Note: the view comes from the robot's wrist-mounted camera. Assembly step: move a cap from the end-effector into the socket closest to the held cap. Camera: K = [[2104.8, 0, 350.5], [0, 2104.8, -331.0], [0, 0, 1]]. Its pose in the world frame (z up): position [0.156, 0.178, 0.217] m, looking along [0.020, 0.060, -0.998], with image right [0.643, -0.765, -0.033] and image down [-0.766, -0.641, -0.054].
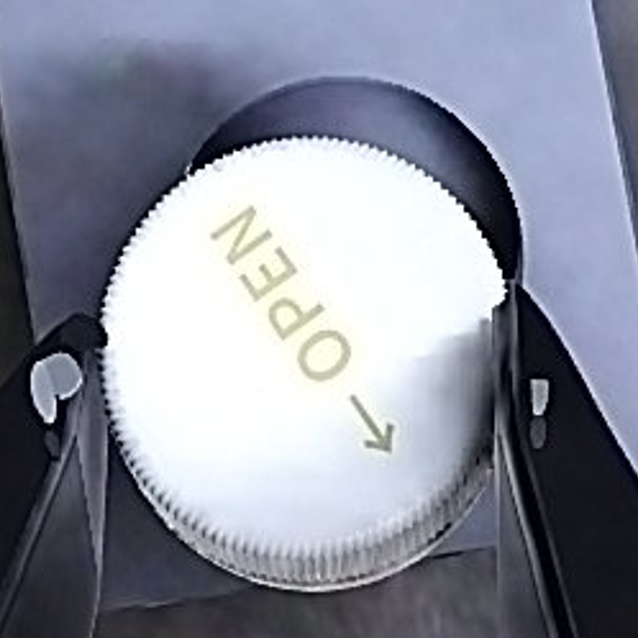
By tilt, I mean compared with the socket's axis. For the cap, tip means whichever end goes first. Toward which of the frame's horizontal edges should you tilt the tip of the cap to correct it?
Toward the top edge
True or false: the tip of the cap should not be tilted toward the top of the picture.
False
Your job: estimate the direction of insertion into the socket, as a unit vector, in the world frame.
[0.00, 0.00, -1.00]
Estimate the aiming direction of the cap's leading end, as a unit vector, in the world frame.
[-0.34, -0.32, -0.88]
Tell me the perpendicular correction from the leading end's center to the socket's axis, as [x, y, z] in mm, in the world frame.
[4.4, 2.1, 0.0]
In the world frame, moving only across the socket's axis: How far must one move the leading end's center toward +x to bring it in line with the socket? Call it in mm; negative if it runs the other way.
+4
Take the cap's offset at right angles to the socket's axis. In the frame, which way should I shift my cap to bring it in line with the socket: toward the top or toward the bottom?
top
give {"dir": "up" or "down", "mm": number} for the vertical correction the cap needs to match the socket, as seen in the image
{"dir": "up", "mm": 5}
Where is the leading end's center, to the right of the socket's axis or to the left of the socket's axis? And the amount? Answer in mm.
1 mm left
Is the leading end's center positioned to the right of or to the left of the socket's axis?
Left
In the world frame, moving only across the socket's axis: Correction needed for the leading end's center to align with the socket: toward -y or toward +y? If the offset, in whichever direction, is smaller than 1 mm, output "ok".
+y
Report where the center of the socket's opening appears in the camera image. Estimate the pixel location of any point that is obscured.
(343, 257)
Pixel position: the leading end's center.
(317, 382)
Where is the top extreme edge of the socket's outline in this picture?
(343, 76)
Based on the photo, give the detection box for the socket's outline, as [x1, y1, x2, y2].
[165, 77, 523, 439]
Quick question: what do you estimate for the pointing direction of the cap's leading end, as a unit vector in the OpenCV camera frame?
[0.05, 0.51, 0.86]
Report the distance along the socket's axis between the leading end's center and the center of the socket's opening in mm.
Unclear when looking along the axis: probably 10 to 30 mm. A look from the side would help.
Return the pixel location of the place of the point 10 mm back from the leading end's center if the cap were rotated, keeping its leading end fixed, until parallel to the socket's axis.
(310, 421)
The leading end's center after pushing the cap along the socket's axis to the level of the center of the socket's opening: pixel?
(329, 311)
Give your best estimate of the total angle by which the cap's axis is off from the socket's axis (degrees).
28
